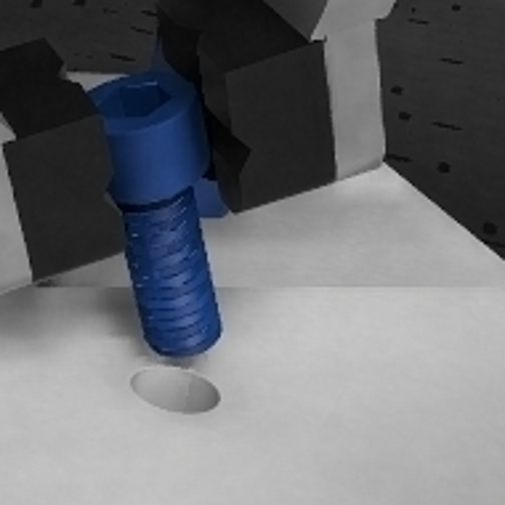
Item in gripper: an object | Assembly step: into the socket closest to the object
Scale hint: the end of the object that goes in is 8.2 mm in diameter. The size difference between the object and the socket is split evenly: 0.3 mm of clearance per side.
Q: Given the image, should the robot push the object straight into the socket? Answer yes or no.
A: No. Tilt the object's top 19.6° right and 10.1° farther from the camera, pivoting on its leading end. Shift the object 7.0 mm closer to the camera. Then push it straight in.

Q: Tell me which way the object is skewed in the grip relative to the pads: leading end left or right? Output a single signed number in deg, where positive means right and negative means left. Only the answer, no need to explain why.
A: 0.8
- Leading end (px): (183, 334)
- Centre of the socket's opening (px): (175, 388)
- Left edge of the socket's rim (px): (131, 378)
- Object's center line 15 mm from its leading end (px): (157, 216)
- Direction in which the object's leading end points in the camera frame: [0.28, 0.84, 0.47]
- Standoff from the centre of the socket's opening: 2.6 mm
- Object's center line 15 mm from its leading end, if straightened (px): (210, 207)
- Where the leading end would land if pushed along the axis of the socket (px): (179, 356)
